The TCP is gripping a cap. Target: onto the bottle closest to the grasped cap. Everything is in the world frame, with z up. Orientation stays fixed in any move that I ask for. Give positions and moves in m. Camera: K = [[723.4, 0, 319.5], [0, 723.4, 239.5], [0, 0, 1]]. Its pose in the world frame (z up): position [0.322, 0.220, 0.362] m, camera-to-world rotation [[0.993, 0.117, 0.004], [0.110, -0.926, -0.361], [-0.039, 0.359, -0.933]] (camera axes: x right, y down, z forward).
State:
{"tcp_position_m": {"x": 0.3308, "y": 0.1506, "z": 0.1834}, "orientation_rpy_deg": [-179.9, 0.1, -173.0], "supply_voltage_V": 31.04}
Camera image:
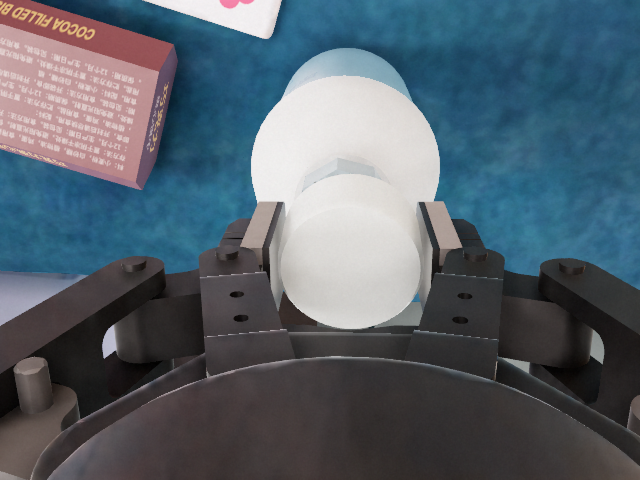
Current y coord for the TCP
0.1506 m

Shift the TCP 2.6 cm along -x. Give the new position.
{"x": 0.3048, "y": 0.1506, "z": 0.1834}

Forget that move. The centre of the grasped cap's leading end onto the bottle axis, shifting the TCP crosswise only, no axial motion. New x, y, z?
{"x": 0.3292, "y": 0.1464, "z": 0.1834}
